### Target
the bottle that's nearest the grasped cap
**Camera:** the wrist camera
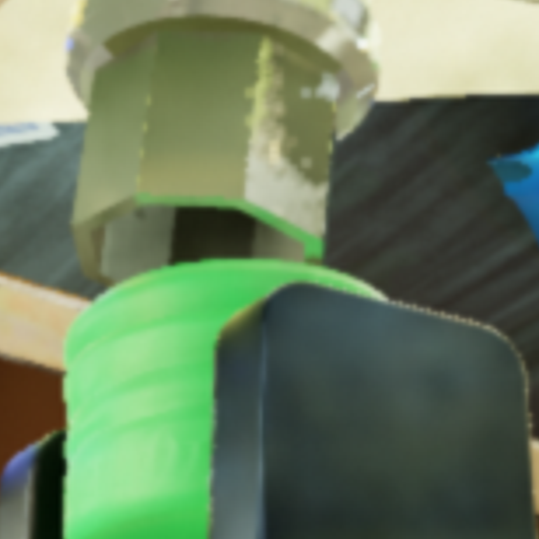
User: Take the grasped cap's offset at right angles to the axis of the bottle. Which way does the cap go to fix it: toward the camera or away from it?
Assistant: Away from the camera, 3 mm.

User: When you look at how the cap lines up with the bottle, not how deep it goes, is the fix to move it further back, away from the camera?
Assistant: Yes

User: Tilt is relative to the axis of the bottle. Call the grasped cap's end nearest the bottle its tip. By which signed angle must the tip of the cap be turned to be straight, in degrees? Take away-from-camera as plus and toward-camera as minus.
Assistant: +3°

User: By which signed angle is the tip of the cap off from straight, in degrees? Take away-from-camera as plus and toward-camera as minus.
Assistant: -3°

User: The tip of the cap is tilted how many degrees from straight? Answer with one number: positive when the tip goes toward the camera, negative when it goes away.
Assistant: +3°

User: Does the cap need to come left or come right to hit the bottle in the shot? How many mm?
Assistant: Left, 3 mm

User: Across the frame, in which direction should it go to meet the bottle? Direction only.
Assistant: left

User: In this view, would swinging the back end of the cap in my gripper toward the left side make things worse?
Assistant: No

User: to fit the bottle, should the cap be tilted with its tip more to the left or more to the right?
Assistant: right

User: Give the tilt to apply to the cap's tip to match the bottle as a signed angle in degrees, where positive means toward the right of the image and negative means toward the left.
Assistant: +6°
